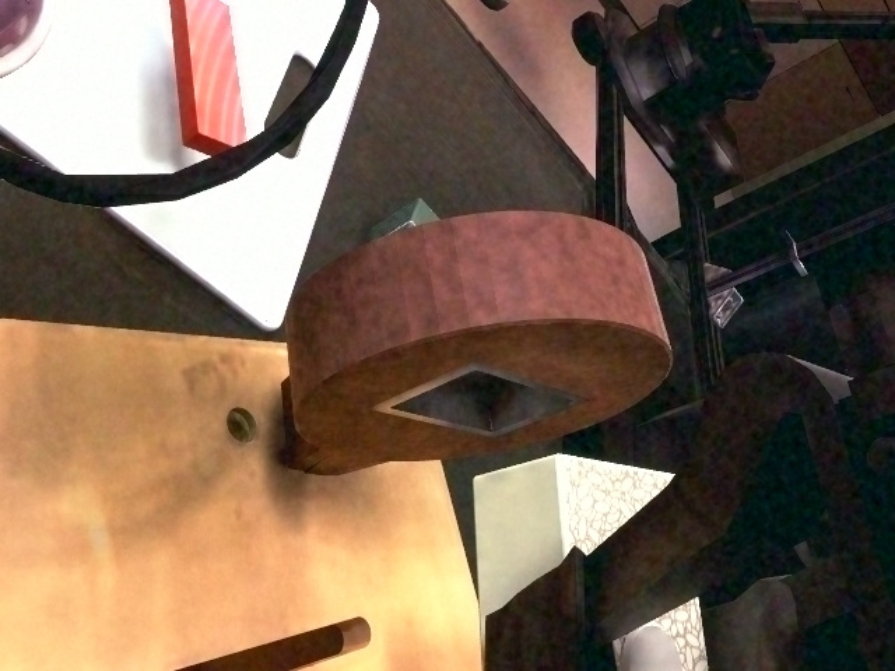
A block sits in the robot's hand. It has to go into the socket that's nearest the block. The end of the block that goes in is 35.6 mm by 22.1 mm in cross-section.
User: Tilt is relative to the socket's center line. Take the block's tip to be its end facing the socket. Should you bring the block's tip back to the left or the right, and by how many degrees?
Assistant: The left, 6.9°
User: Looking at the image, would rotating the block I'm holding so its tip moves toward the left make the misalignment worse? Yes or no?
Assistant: No
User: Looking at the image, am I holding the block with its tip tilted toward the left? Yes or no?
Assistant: No
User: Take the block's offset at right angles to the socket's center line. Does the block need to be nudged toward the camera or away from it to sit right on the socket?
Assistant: Away from it
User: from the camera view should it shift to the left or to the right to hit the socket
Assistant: to the left
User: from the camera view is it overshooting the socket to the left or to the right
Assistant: to the right
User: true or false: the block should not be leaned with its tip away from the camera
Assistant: false
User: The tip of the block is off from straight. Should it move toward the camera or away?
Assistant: away
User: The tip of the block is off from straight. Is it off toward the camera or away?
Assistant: toward
